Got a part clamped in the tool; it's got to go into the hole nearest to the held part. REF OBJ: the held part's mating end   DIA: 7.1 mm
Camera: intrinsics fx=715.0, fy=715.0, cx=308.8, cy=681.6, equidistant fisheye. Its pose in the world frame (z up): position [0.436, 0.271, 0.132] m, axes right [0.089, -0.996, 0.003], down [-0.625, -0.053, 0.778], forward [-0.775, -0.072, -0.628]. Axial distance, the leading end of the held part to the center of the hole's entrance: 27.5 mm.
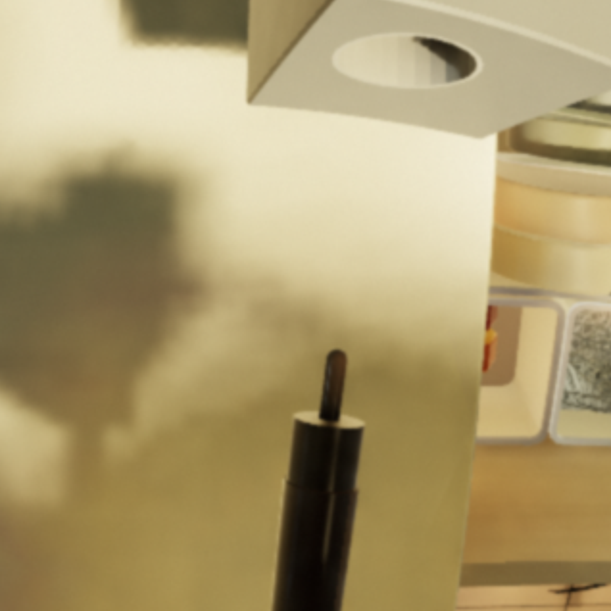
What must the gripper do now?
Tilt the part's back end 6.1° right and 5.8° towards the camera, pivoting on its leading end. Move the part 5.5 mm right. Then slide it straight in.
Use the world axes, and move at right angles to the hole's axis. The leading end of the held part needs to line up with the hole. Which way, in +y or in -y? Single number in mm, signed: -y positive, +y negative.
5.5
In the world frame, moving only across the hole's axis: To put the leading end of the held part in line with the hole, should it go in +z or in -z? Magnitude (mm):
+z, 0.1 mm
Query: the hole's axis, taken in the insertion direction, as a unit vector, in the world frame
[0.90, 0.06, -0.42]
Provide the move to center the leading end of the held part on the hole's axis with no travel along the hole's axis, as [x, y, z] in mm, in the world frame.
[0.4, -5.5, 0.1]
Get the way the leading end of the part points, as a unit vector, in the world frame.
[0.95, -0.03, -0.32]
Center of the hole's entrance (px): (407, 62)
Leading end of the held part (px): (338, 348)
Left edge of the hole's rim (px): (336, 61)
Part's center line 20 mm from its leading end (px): (311, 557)
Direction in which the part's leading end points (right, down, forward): [0.11, -0.84, -0.53]
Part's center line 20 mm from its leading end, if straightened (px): (332, 566)
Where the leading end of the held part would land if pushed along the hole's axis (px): (343, 59)
